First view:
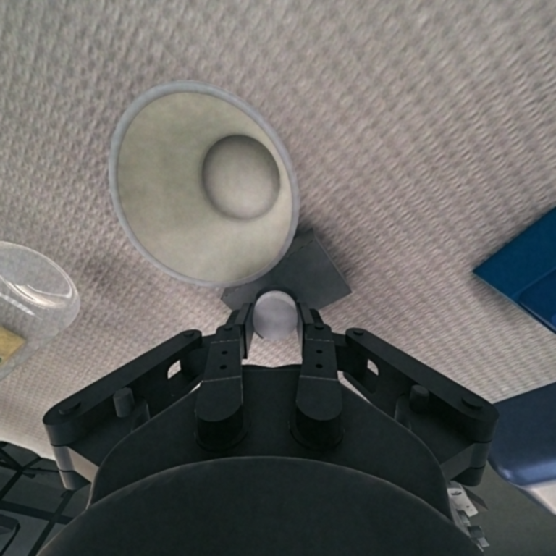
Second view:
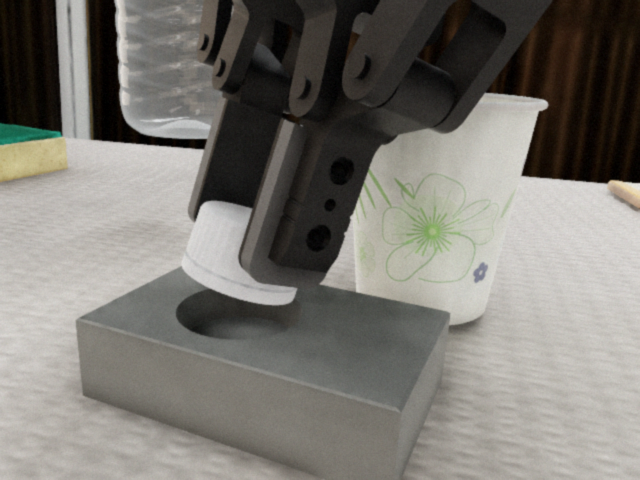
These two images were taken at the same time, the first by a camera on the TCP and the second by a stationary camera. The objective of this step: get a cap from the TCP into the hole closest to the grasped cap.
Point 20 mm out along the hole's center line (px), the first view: [274, 320]

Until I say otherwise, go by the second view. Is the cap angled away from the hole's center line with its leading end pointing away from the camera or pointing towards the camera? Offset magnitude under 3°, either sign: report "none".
Towards
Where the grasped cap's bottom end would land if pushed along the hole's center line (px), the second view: [238, 309]
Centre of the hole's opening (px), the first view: [276, 303]
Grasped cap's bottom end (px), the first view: [275, 310]
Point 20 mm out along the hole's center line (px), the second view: [240, 241]
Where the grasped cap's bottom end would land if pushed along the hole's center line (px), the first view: [276, 303]
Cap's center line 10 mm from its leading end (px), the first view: [275, 315]
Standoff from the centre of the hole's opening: 8.8 mm
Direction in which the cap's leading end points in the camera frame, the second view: [-0.33, 0.93, 0.17]

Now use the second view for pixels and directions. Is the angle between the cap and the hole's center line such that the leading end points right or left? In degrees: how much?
18° left
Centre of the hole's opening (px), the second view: [240, 309]
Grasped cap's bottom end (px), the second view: [238, 280]
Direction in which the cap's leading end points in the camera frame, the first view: [0.01, -0.21, 0.98]
